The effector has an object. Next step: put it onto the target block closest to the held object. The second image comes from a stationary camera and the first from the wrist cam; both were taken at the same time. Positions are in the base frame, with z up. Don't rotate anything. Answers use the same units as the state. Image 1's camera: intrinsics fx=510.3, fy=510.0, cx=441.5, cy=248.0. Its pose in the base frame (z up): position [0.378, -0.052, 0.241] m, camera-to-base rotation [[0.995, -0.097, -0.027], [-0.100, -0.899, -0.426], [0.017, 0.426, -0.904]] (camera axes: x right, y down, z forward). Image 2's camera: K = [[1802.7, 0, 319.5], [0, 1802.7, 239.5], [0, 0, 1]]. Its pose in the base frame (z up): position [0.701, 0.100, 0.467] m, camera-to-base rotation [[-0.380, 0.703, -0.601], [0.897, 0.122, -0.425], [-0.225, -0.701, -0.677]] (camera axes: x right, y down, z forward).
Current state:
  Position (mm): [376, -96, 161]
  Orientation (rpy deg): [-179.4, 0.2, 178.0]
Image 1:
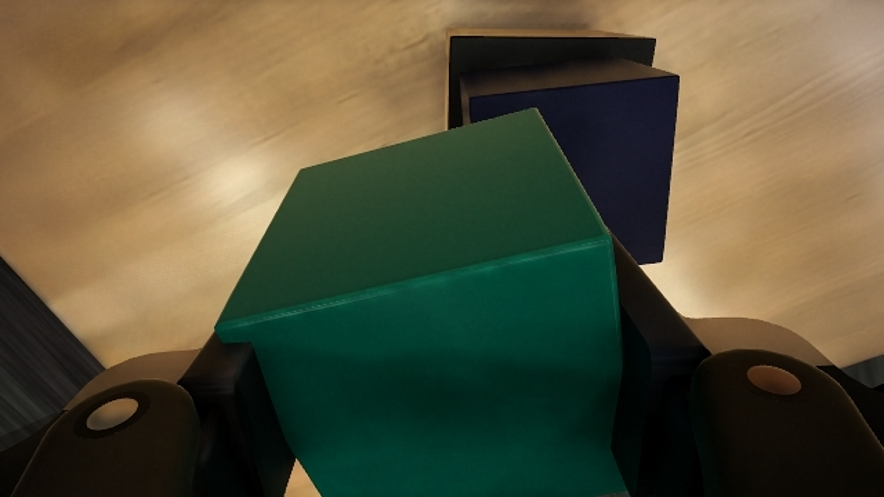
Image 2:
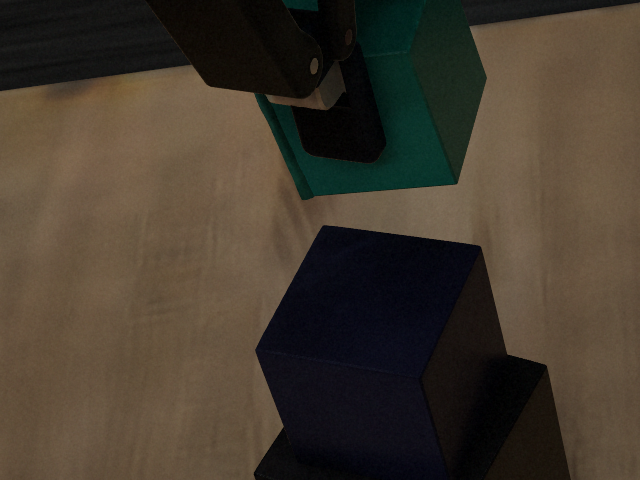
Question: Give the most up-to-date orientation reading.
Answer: [-179.4, 0.2, 178.0]
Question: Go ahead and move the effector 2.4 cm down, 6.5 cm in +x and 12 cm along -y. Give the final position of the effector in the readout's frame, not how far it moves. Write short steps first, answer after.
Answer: Now at [376, -96, 161]
Move by [65, -120, -24]
x: 376 + 65 = 441
y: -96 - 120 = -216
z: 161 - 24 = 137
So: [441, -216, 137]
